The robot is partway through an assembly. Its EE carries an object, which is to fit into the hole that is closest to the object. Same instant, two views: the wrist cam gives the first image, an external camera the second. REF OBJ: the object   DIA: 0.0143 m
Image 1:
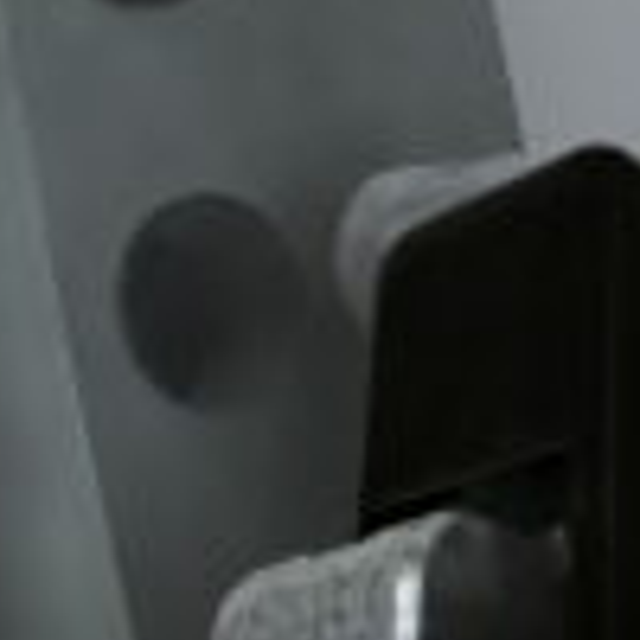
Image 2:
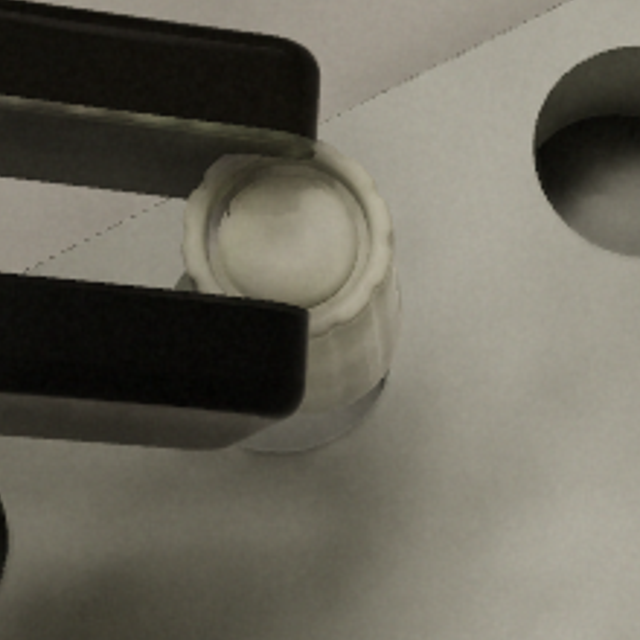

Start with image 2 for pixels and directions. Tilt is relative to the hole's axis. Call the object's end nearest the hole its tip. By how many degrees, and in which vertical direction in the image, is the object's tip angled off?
5° up
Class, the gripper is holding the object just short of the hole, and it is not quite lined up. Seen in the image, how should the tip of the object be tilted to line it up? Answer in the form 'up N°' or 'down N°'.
down 5°
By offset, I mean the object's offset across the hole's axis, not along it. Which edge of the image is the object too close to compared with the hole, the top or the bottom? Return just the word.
bottom
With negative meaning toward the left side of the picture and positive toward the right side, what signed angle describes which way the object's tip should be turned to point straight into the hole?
-3°
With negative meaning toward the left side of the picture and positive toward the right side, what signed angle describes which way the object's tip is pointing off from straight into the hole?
+3°
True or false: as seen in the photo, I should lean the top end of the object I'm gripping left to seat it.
False
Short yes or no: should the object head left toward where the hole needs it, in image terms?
Yes
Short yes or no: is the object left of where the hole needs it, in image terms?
No
